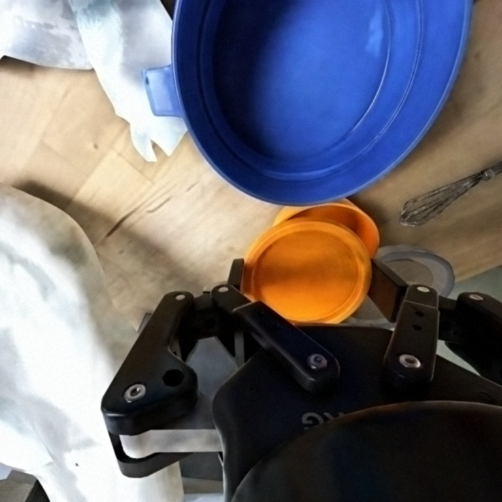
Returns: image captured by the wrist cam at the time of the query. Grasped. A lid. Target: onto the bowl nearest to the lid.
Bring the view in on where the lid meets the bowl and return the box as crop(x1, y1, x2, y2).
crop(200, 110, 430, 340)
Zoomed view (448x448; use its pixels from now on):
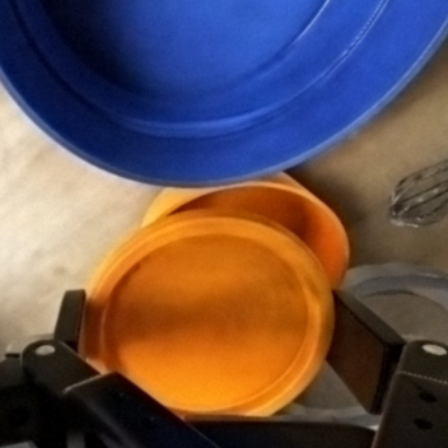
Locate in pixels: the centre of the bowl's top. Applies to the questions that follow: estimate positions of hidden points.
x=235, y=276
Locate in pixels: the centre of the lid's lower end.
x=204, y=326
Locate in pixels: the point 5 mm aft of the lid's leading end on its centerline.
x=206, y=333
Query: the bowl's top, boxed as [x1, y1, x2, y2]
[128, 182, 349, 348]
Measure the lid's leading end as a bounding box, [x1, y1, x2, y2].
[81, 208, 330, 423]
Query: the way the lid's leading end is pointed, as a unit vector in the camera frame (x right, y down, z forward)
[0.03, -0.39, 0.92]
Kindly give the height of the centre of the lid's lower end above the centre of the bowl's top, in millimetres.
23.2
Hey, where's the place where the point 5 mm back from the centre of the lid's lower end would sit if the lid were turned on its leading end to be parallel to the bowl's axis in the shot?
x=206, y=337
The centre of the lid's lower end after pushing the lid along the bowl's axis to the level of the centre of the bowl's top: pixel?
x=196, y=280
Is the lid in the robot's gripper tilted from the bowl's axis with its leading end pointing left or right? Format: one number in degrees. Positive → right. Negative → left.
-6
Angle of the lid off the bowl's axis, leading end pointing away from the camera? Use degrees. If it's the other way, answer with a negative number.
+15
